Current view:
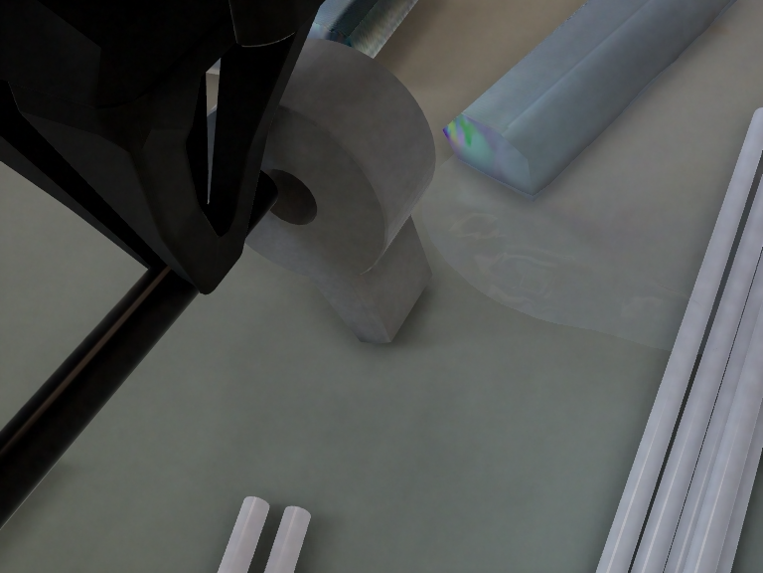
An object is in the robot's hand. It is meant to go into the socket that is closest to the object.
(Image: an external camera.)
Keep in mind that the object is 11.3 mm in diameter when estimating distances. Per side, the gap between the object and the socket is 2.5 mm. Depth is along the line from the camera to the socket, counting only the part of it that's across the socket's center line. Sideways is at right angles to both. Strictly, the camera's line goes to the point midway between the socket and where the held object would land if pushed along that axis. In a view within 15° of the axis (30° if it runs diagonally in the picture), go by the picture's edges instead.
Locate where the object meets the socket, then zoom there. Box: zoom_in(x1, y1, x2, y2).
zoom_in(110, 50, 350, 290)
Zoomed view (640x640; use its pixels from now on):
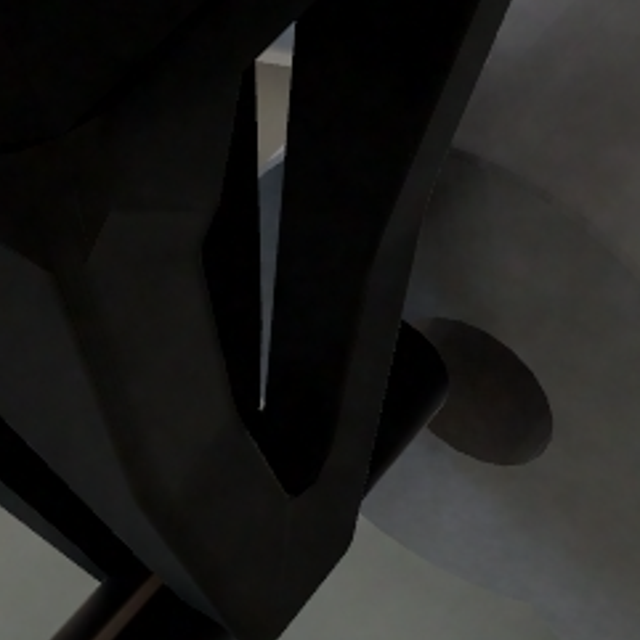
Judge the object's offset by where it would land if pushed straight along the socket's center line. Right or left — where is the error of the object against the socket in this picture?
Left
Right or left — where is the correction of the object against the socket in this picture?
Right
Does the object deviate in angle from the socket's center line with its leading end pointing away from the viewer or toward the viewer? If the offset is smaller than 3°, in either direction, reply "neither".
neither
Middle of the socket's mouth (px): (471, 393)
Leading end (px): (393, 362)
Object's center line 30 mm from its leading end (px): (199, 582)
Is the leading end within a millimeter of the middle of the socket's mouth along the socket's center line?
Yes
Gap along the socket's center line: 0 mm
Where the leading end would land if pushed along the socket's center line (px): (394, 361)
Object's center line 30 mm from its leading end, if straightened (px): (198, 585)
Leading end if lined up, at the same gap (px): (469, 395)
